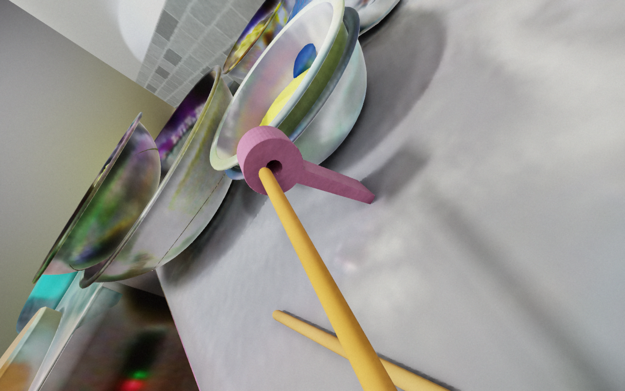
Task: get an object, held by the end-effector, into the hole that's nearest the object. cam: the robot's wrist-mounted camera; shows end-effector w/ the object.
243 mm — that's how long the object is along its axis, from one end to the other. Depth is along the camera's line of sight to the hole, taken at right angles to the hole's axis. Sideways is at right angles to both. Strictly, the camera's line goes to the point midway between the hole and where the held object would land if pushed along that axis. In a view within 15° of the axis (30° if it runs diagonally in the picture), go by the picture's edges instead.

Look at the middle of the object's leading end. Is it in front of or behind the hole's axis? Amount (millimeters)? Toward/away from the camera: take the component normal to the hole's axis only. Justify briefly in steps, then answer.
Leading end at (264, 171), hole at (274, 168)
Gap along the axis ≈ 8.4 mm
Pushed straight in, it lands at (260, 165)
Its miss has a component of 8.4 px toward the viewer
Scale that way ≈ 1.77 px/mm
Offset = 8.4 / 1.77 = 4.7 mm
Answer: in front, 4.7 mm
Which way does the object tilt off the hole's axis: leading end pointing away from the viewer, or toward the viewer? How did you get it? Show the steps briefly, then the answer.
If it were straight, the object would be seen about 24° from end-on
It's seen about 34° from end-on
Its back end leans 34 - 24 = 10° away from the viewer, so its leading end points toward the viewer
Answer: toward
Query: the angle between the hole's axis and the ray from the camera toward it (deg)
25°
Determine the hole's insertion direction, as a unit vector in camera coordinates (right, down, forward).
[-0.32, -0.43, 0.85]
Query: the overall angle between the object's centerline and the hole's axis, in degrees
10°
